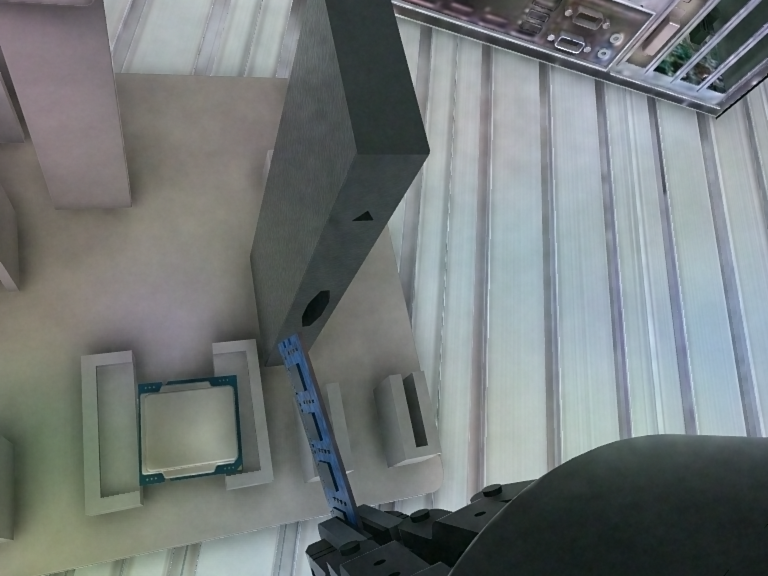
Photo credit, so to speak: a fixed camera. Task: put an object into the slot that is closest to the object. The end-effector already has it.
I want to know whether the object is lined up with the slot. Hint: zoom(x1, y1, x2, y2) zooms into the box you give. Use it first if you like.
zoom(110, 130, 550, 570)
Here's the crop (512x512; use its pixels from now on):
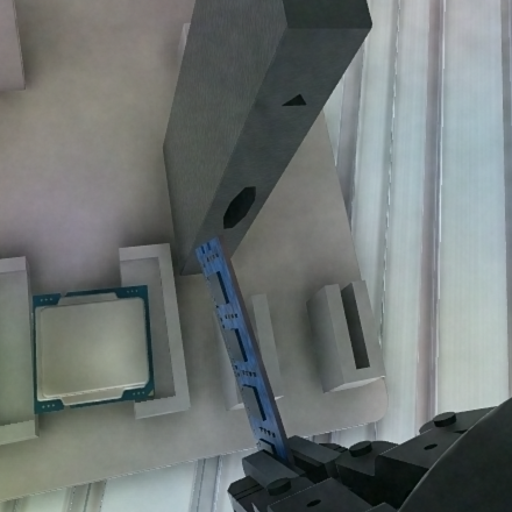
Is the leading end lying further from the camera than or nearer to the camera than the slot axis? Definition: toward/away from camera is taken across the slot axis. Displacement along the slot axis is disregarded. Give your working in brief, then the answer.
Leading end at (207, 242), slot at (238, 209)
Gap along the axis ≈ 12.6 mm
Pushed straight in, it lands at (201, 197)
Its miss has a component of 17.4 px nearer to the camera
Scale that way ≈ 1.22 px/mm
Offset = 17.4 / 1.22 = 14.3 mm
Answer: Nearer
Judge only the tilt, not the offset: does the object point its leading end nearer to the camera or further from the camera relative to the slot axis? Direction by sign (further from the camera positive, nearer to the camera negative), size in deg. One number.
-14
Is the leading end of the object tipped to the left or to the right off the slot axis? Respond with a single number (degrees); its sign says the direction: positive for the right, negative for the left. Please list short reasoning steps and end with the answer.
Leading end at (207, 242)
50 mm back along its center line: (267, 430)
If it were straight, that would be at (238, 443)
The difference has a component of 30.3 px to the right
At about 4.13 px/mm, that's 30.3 / 4.13 = 7.3 mm
Its back end leans asin(7.3 / 50) = 8° that way, so its leading end points to the left
Answer: -8
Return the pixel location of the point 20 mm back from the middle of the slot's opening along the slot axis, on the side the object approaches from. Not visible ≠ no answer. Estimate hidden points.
(249, 276)
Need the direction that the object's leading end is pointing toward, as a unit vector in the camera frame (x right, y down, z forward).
[-0.31, -0.95, 0.08]
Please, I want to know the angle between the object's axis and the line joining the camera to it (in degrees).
87°
